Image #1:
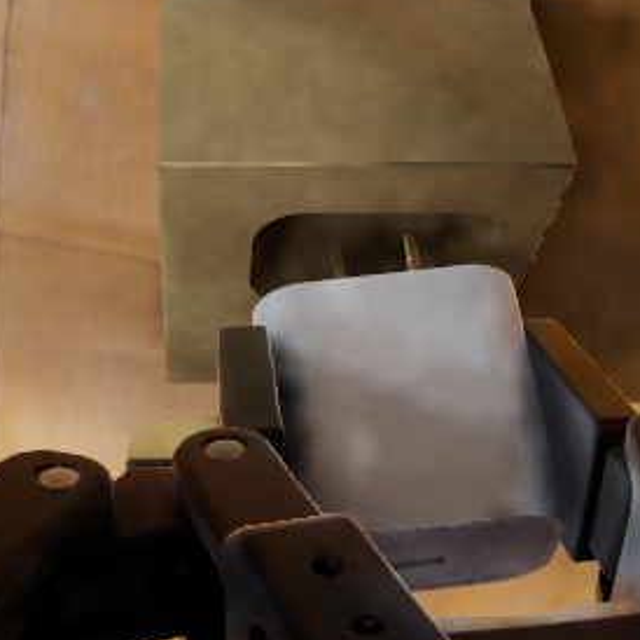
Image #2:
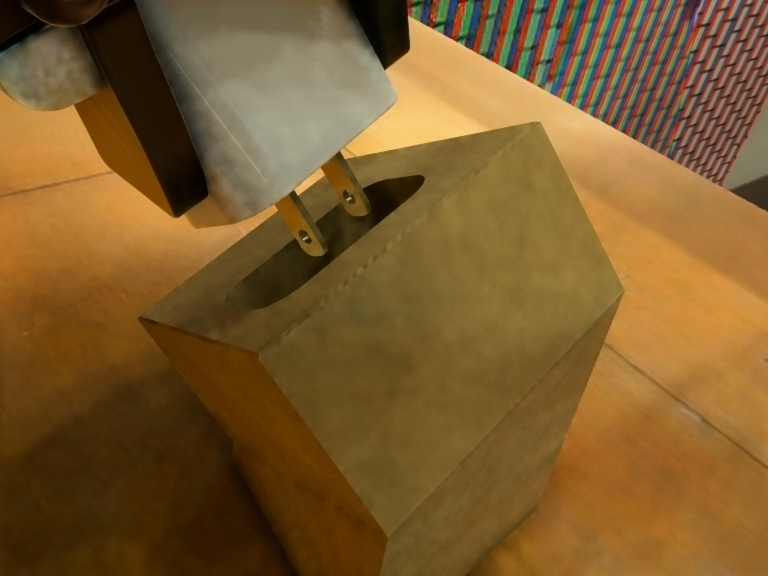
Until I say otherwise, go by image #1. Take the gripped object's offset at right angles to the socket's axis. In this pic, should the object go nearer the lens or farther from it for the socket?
Farther
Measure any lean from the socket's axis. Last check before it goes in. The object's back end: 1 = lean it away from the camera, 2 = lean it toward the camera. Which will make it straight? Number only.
1
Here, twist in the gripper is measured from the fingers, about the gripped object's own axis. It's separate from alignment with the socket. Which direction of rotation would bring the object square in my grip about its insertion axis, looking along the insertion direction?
Clockwise
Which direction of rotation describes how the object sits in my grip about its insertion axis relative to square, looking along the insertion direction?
Counterclockwise
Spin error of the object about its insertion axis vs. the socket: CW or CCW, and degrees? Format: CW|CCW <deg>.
CCW 9
